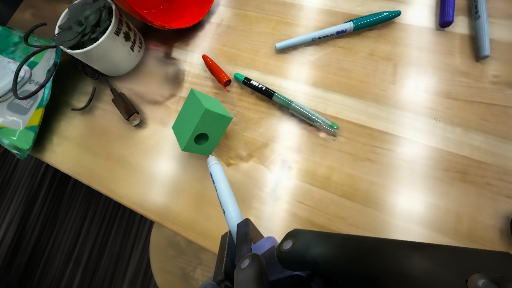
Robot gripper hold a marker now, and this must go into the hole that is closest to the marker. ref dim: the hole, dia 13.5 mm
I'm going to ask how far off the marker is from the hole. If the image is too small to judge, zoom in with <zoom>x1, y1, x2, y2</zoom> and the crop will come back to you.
<zoom>160, 110, 260, 210</zoom>
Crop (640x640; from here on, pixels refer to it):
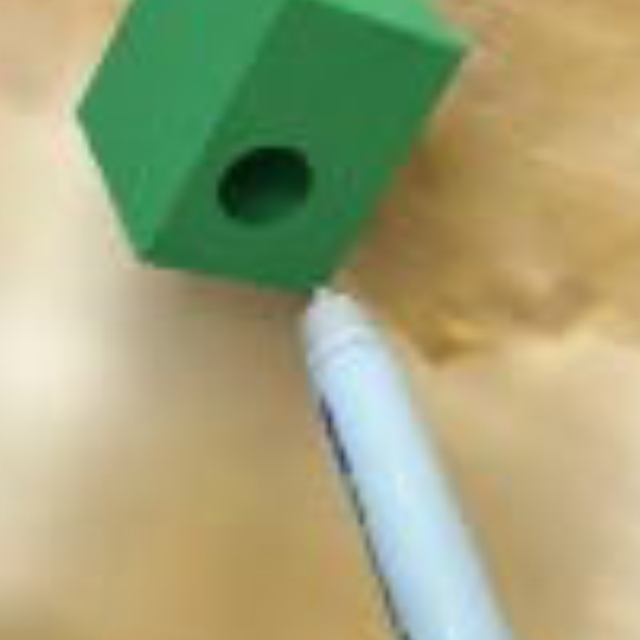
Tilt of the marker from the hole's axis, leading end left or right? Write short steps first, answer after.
Leading end at (319, 288)
50 mm back along its center line: (430, 578)
If it were straight, that would be at (479, 573)
The difference has a component of 44.5 px left
At about 9.73 px/mm, that's 44.5 / 9.73 = 4.6 mm
Its rear end leans asin(4.6 / 50) = 5° that way, so its leading end points right
Final answer: right
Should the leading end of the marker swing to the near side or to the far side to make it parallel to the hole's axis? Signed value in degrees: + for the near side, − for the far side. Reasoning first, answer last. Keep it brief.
If it were straight, the marker would be seen about 44° from end-on
It's seen about 41° from end-on
Its rear end leans 44 - 41 = 3° to the near side, so its leading end points to the far side
Final answer: 3
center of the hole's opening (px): (265, 186)
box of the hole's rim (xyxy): [218, 146, 312, 225]
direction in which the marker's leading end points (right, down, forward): [-0.39, -0.57, 0.72]
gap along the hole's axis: 21.0 mm
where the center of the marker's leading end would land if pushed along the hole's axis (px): (269, 198)
